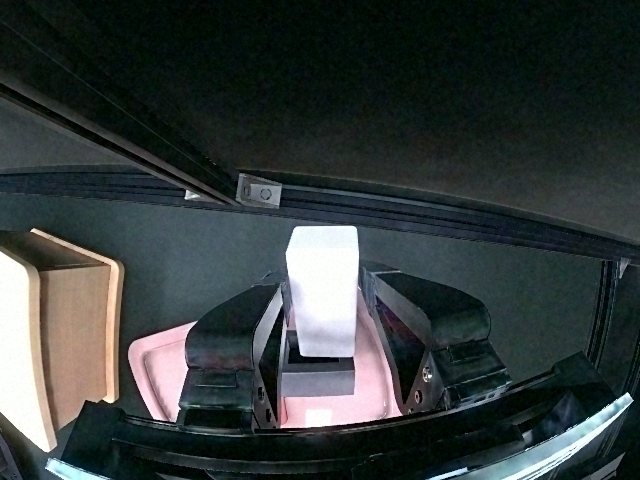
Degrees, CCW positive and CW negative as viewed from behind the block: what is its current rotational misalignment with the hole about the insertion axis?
-5°

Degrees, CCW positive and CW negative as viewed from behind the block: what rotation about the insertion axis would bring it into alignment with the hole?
5°

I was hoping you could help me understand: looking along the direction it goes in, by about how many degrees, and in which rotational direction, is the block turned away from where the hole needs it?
5° clockwise

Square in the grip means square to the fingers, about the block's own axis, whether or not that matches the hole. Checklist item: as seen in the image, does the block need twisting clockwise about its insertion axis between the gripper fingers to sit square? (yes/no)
No

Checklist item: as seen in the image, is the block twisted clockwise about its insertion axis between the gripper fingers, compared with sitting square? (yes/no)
Yes

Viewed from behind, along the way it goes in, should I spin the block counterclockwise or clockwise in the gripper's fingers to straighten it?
counterclockwise

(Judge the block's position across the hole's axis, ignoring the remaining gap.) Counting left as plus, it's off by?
-9.8 mm

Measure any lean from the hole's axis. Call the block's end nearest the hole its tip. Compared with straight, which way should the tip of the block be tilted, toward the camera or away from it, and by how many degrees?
Toward the camera, 7°

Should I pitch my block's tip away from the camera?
No.
